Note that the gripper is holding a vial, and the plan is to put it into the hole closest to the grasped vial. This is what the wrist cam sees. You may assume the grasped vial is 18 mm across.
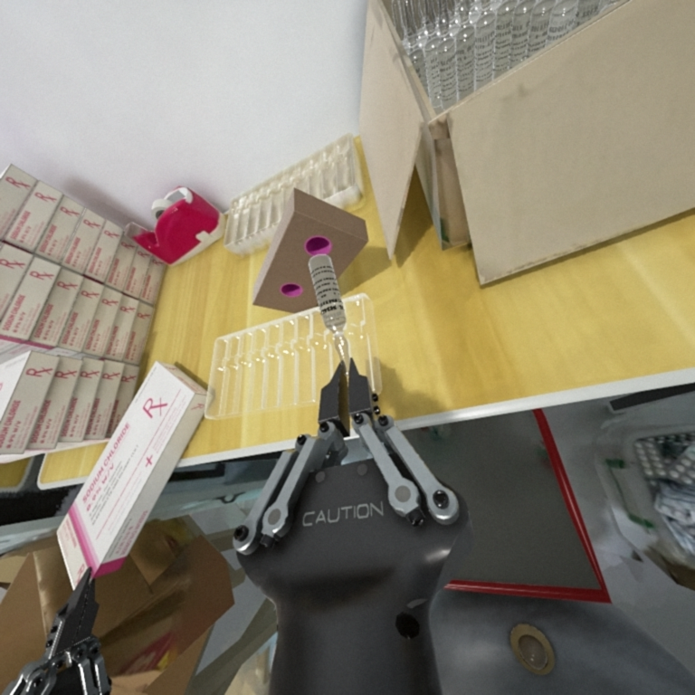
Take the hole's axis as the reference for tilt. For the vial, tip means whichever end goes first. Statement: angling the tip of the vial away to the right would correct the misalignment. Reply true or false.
true
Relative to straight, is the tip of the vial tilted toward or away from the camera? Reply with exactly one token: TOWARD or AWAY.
TOWARD
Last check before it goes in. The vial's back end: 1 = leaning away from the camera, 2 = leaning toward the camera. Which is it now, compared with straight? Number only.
1
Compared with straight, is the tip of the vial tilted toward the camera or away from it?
The tip is tilted 12.6° toward the camera.
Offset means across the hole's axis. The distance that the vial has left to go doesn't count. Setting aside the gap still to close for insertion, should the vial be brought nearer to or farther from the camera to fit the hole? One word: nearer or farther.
nearer
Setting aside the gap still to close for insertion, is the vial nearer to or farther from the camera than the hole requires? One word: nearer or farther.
farther
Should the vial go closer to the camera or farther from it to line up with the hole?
Closer
